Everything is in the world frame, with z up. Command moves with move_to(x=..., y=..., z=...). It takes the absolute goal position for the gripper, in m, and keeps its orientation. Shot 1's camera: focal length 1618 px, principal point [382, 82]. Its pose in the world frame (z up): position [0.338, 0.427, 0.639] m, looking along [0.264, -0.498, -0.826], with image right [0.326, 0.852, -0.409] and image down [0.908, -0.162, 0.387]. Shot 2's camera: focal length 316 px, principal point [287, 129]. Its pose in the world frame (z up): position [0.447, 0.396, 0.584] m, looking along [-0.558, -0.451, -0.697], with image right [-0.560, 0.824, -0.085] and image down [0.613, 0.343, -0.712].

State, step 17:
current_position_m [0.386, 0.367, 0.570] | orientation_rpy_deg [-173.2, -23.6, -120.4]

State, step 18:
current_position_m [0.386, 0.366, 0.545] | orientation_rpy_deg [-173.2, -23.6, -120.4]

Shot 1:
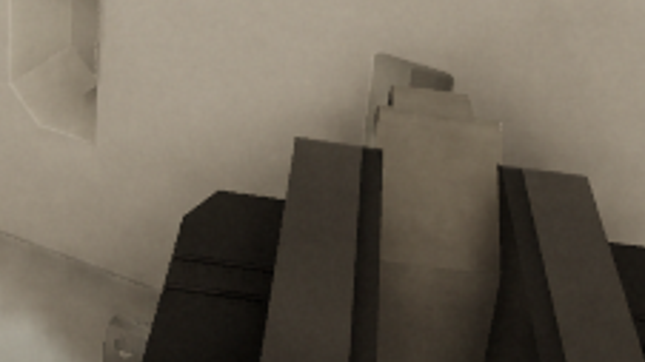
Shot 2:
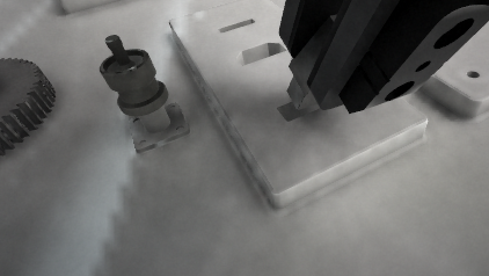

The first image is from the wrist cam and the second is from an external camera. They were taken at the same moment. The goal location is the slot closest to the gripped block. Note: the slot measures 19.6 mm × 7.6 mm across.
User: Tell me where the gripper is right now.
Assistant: [0.386, 0.366, 0.545]
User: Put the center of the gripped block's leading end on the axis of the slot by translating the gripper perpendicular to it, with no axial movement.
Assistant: move_to(x=0.385, y=0.362, z=0.545)
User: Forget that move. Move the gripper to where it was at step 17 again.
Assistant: move_to(x=0.386, y=0.367, z=0.570)
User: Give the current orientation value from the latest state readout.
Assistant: [-173.2, -23.6, -120.4]
